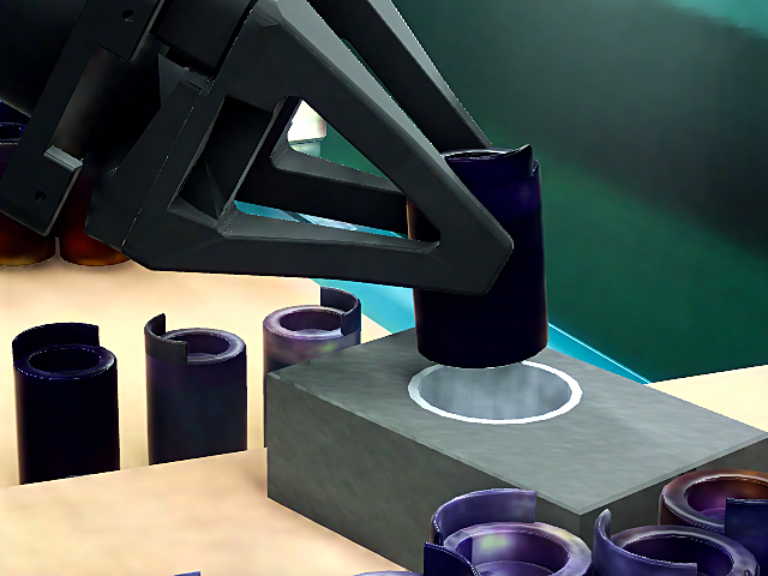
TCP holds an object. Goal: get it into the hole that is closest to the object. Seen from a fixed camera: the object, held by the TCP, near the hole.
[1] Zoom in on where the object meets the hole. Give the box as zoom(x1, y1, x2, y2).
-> zoom(230, 40, 690, 500)
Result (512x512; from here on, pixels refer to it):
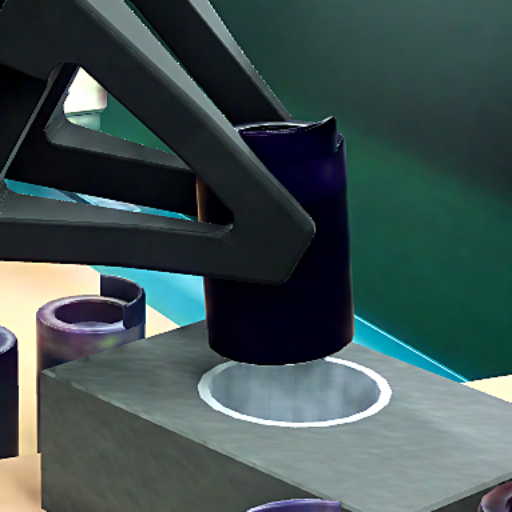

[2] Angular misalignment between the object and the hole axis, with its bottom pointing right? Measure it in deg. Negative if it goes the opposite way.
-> +5

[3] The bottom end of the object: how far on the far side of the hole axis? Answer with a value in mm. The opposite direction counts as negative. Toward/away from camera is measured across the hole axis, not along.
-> +2.8

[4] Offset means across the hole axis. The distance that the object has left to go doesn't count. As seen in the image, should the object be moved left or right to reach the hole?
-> Right

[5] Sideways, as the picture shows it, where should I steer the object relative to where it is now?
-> Further right
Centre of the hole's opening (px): [294, 388]
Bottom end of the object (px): [281, 339]
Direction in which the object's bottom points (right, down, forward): [0.07, 0.94, 0.35]
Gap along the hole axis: 9.9 mm
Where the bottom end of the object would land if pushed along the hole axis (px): [279, 383]
